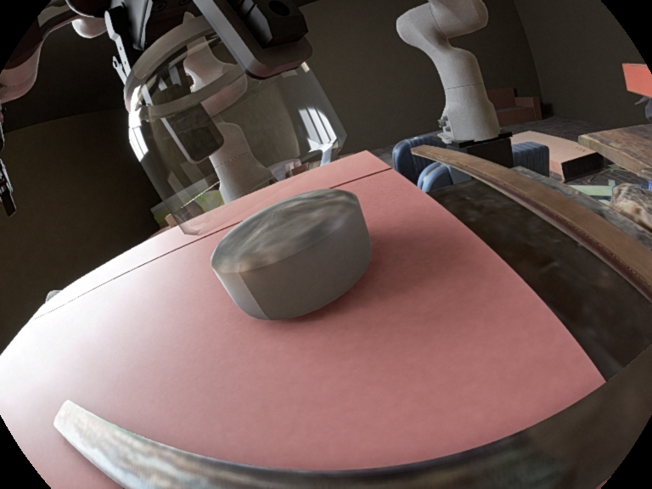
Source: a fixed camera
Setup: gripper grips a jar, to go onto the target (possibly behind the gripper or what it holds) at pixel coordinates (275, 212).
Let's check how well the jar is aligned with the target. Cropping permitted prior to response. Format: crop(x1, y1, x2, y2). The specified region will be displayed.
crop(190, 40, 480, 330)
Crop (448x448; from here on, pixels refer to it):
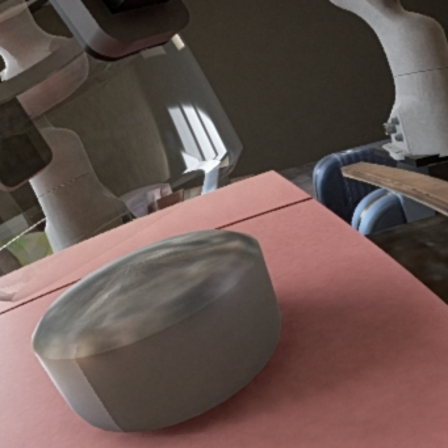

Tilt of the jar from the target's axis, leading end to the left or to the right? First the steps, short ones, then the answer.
Leading end at (119, 226)
50 mm back along its center line: (29, 71)
If it were straight, that would be at (48, 57)
The difference has a component of 23.4 px to the left
At about 3.89 px/mm, that's 23.4 / 3.89 = 6.0 mm
Its top leans asin(6.0 / 50) = 7° that way, so its leading end points to the right
So: right

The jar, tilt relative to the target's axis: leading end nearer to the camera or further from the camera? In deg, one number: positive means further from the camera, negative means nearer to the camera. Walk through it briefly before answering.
If it were straight, the jar would be seen about 82° from end-on
It's seen about 85° from end-on
Its top leans 85 - 82 = 3° further from the camera, so its leading end points nearer to the camera
So: -3

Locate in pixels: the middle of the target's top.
(131, 266)

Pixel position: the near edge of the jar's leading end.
(125, 242)

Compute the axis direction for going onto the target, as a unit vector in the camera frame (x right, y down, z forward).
[0.34, 0.84, 0.43]

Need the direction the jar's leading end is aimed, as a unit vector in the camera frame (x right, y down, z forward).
[0.46, 0.80, 0.39]

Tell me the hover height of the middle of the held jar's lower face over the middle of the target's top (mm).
11.9

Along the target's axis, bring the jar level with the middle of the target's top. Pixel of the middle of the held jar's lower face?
(136, 265)

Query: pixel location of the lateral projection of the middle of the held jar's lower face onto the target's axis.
(114, 228)
